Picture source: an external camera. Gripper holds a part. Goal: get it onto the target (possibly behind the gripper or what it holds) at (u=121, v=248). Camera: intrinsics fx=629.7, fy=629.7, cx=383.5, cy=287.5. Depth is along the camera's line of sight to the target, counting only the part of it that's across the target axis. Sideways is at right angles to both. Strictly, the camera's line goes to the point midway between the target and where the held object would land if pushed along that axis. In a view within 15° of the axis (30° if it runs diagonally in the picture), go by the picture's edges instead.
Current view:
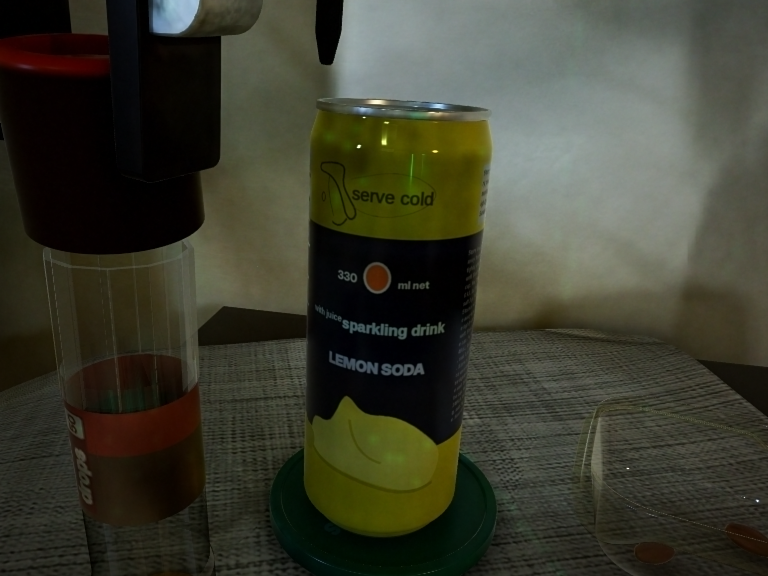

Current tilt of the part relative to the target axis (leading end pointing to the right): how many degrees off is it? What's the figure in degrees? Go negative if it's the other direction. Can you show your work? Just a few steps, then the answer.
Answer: Leading end at x=118, y=219
30 mm back along its center line: x=102, y=86
If it were straight, that would be at x=107, y=83
The difference has a component of 4.7 px to the left
At about 5.13 px/mm, that's 4.7 / 5.13 = 0.9 mm
Its back end leans asin(0.9 / 30) = 2° that way, so its leading end points to the right
So: 2
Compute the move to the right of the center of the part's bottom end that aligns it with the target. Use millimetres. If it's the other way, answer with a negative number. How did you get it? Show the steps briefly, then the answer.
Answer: Leading end at x=118, y=219, target at x=121, y=248
Gap along the axis ≈ 7.1 mm
Pushed straight on, it lands at x=121, y=248
Its miss has a component of 0.1 px to the left
Scale that way ≈ 4.59 px/mm
Offset = 0.1 / 4.59 = 0.0 mm
So: 0.0
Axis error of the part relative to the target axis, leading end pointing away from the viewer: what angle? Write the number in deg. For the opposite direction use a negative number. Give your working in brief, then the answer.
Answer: If it were straight, the part would be seen about 77° from end-on
It's seen about 68° from end-on
Its back end leans 77 - 68 = 9° toward the viewer, so its leading end points away from the viewer
So: 9
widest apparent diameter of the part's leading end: 182 px
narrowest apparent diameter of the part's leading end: 64 px
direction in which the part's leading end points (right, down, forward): [-0.09, 0.88, 0.47]
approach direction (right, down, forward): [-0.06, 0.94, 0.33]
